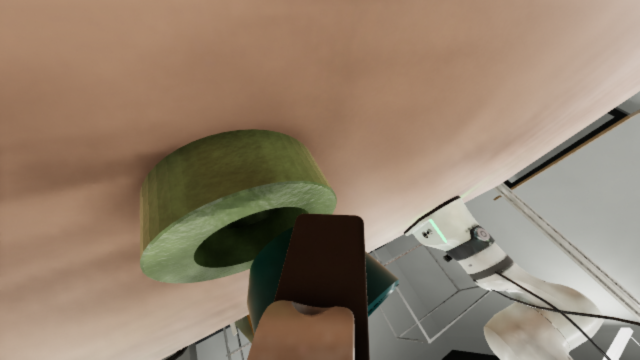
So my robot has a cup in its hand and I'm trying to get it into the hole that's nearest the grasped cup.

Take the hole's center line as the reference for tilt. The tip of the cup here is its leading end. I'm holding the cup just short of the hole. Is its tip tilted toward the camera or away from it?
Away from the camera.
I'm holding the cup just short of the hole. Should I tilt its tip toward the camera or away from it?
Toward the camera.
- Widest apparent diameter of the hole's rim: 123 px
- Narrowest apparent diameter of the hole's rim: 43 px
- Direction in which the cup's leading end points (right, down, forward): [-0.59, -0.58, 0.56]
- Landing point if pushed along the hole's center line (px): (281, 231)
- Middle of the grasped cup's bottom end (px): (290, 252)
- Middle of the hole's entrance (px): (259, 239)
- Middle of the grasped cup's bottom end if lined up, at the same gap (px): (266, 261)
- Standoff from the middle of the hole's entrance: 12 mm
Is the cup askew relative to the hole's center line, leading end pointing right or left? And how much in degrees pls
Left, 10°
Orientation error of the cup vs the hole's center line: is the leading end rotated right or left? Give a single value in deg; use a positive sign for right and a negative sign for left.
-10
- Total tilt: 14°
